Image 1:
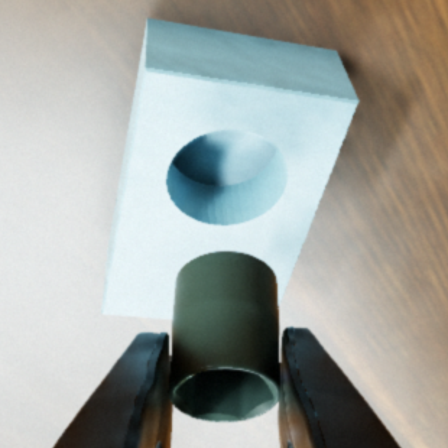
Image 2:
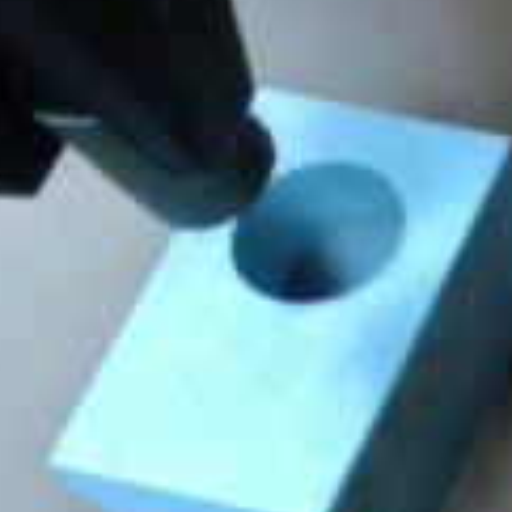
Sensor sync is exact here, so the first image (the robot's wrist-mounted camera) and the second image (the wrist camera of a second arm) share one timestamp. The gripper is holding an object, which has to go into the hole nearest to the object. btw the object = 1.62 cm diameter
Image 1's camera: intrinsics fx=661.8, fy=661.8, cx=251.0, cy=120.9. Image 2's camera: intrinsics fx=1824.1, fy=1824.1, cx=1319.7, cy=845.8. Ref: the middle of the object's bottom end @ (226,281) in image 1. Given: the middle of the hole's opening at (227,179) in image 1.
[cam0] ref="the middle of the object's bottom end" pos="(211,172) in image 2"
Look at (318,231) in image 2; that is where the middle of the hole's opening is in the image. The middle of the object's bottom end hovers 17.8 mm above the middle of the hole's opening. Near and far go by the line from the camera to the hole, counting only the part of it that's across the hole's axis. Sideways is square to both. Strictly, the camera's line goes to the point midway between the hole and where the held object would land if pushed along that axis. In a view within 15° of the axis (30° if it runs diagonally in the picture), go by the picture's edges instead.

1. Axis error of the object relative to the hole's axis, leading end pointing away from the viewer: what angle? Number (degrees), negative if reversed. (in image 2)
1
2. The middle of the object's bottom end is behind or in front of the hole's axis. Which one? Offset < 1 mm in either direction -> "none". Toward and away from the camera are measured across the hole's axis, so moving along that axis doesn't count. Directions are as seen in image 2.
in front
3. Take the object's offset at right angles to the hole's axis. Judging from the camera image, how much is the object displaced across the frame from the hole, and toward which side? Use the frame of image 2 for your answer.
5.3 mm toward the left
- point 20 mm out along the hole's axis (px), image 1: (238,263)
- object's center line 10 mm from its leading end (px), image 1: (225,337)
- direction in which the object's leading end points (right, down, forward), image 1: [-0.02, -0.64, 0.77]
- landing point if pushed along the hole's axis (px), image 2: (295,272)
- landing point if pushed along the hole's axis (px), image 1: (218,206)
